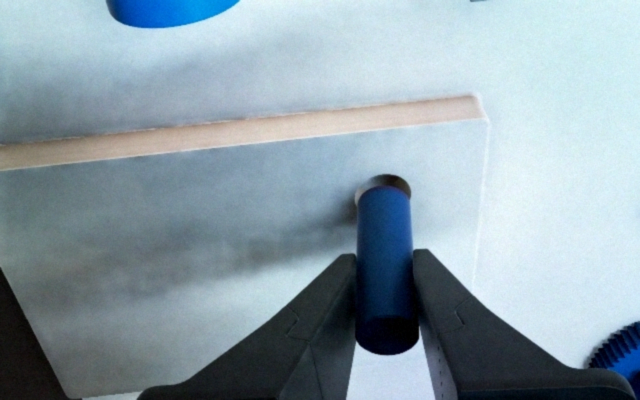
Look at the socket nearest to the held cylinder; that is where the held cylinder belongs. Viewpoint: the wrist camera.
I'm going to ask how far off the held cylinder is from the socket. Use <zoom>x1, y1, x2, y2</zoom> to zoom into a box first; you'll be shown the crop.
<zoom>270, 130, 540, 400</zoom>
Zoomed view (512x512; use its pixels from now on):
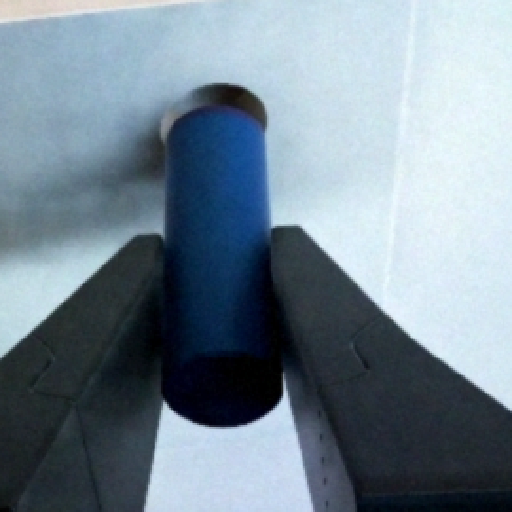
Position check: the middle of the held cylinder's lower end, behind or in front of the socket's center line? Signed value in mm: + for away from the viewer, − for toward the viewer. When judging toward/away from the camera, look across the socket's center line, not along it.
+0.4
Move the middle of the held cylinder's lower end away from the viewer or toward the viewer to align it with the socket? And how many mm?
0.4 mm toward
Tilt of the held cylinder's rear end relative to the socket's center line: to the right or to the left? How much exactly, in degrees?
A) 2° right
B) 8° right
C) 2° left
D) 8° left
D
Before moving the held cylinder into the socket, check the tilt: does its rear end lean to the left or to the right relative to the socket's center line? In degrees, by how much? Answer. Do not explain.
8° left
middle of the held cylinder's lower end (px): (215, 141)
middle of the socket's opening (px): (214, 127)
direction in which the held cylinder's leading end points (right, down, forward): [0.05, -0.65, 0.75]
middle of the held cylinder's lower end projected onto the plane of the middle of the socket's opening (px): (212, 129)
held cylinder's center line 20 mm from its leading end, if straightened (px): (237, 229)
